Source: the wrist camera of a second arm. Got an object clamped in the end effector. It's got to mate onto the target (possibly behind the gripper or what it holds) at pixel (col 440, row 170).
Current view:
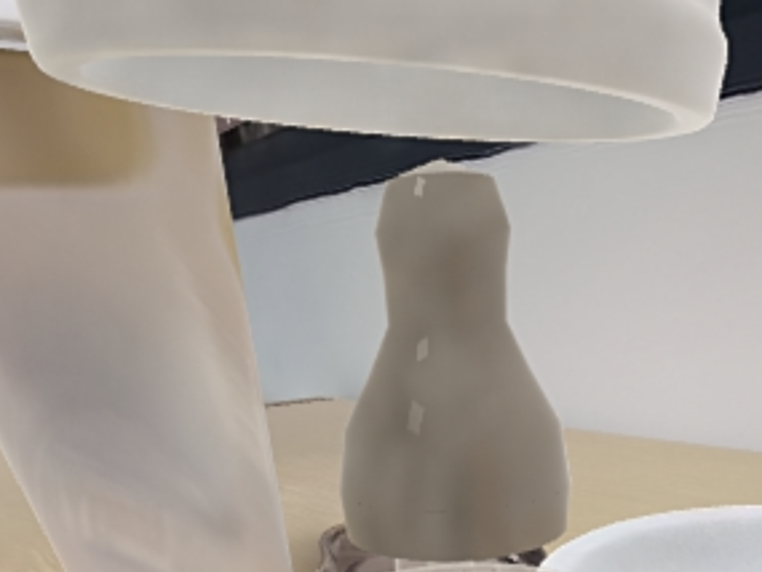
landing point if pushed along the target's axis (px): (398, 174)

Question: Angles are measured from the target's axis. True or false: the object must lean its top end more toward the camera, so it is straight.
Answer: False

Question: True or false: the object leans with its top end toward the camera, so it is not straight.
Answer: True

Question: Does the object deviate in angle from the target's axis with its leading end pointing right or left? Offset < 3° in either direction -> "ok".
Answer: left
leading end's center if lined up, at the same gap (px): (437, 108)
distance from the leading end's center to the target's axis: 3.7 mm
